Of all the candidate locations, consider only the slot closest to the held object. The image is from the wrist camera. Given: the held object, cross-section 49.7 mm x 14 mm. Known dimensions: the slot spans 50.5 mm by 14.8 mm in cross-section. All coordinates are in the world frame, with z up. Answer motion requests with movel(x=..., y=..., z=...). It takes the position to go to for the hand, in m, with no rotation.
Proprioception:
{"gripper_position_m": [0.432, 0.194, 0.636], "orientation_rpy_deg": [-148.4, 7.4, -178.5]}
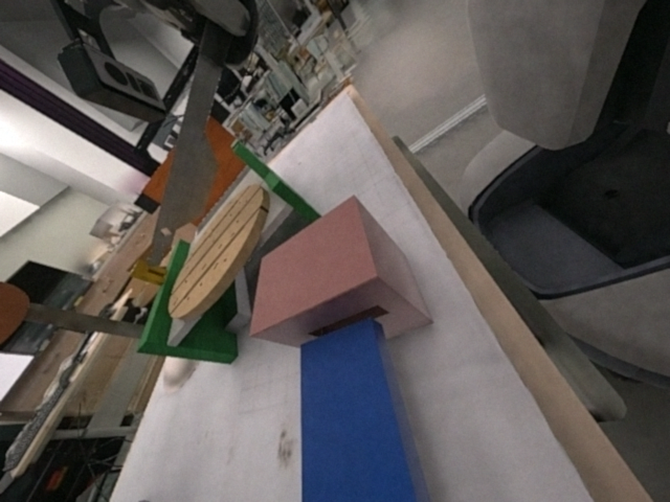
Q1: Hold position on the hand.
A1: movel(x=0.432, y=0.194, z=0.636)
